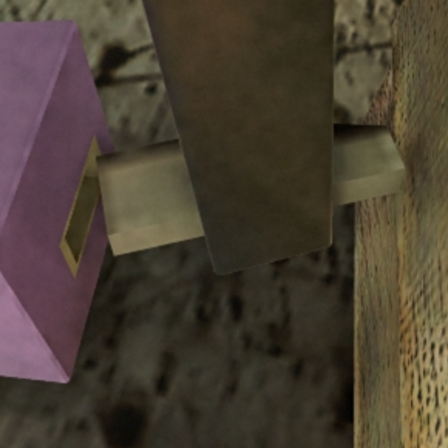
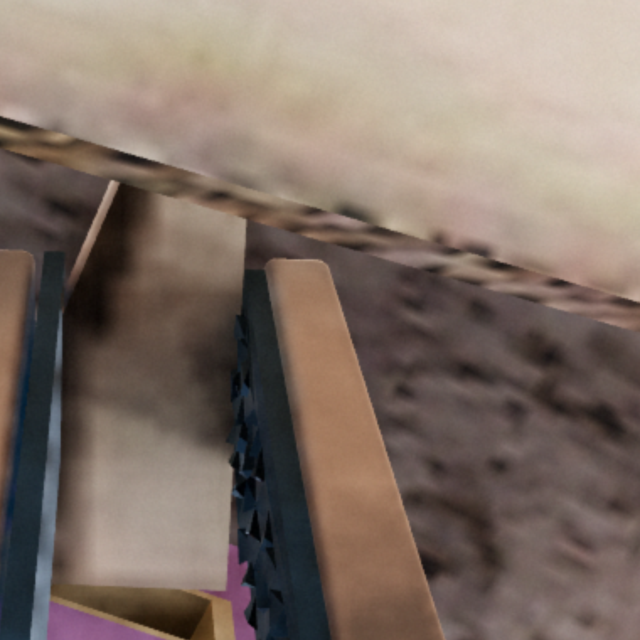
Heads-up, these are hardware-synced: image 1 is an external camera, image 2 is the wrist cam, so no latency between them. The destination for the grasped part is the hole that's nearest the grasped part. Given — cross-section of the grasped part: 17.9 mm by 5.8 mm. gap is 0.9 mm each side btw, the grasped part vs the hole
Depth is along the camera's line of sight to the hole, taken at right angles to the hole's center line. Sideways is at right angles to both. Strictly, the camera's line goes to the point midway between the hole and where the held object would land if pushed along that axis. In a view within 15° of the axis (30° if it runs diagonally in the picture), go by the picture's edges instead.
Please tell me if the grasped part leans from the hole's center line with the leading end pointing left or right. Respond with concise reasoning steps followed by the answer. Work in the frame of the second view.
Leading end at (137, 569)
30 mm back along its center line: (147, 314)
If it were straight, that would be at (255, 339)
The difference has a component of 106.9 px left
At about 10.5 px/mm, that's 106.9 / 10.5 = 10.2 mm
Its back end leans asin(10.2 / 30) = 20° that way, so its leading end points right
Answer: Right
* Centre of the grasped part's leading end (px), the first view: (104, 205)
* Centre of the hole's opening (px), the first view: (84, 205)
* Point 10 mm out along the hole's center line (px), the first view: (139, 208)
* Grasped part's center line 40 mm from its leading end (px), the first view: (331, 155)
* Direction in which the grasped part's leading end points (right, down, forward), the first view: [-0.98, 0.20, 0.05]
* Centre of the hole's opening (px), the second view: (127, 595)
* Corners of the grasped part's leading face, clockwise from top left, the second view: (53, 549), (221, 555), (226, 590), (51, 584)
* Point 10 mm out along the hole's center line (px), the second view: (164, 524)
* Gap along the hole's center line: 3.5 mm
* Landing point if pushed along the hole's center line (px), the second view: (125, 594)
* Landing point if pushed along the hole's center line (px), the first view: (85, 204)
